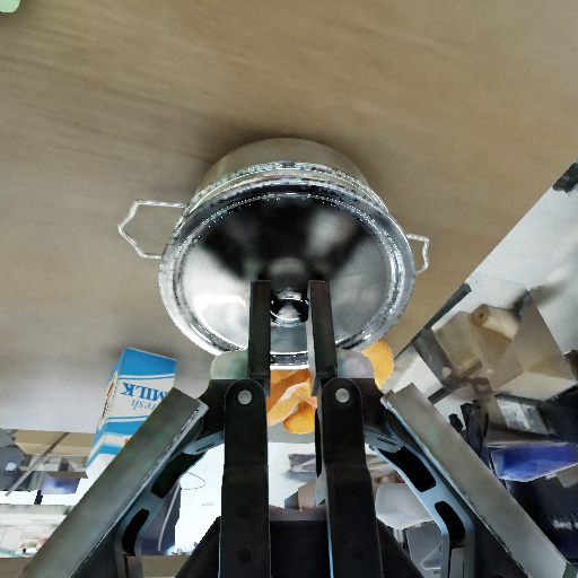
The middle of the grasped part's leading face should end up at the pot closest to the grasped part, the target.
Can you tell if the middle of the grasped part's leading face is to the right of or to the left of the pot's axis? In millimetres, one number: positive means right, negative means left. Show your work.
Leading end at [288, 289], pot at [285, 258]
Gap along the axis ≈ 26.4 mm
Pushed straight on, it lands at [285, 242]
Its miss has a component of 1.0 px right
Scale that way ≈ 2.24 px/mm
Offset = 1.0 / 2.24 = 0.4 mm
Final answer: +0.4
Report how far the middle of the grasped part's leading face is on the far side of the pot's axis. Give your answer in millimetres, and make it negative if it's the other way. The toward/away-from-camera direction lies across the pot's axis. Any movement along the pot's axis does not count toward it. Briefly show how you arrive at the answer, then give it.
Leading end at [288, 289], pot at [285, 258]
Gap along the axis ≈ 26.4 mm
Pushed straight on, it lands at [285, 242]
Its miss has a component of 16.4 px to the near side
Scale that way ≈ 1.59 px/mm
Offset = 16.4 / 1.59 = 10.3 mm
Final answer: -10.3
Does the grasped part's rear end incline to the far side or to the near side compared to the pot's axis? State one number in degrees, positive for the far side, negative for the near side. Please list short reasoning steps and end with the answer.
If it were straight, the grasped part would be seen about 50° from end-on
It's seen about 43° from end-on
Its rear end leans 50 - 43 = 7° to the near side, so its leading end points to the far side
Final answer: -7
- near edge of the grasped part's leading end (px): [283, 191]
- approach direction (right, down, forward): [-0.04, -0.77, 0.64]
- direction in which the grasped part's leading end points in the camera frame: [-0.04, -0.68, 0.73]
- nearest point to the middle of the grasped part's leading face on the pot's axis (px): [287, 305]
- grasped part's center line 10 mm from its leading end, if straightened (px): [289, 309]
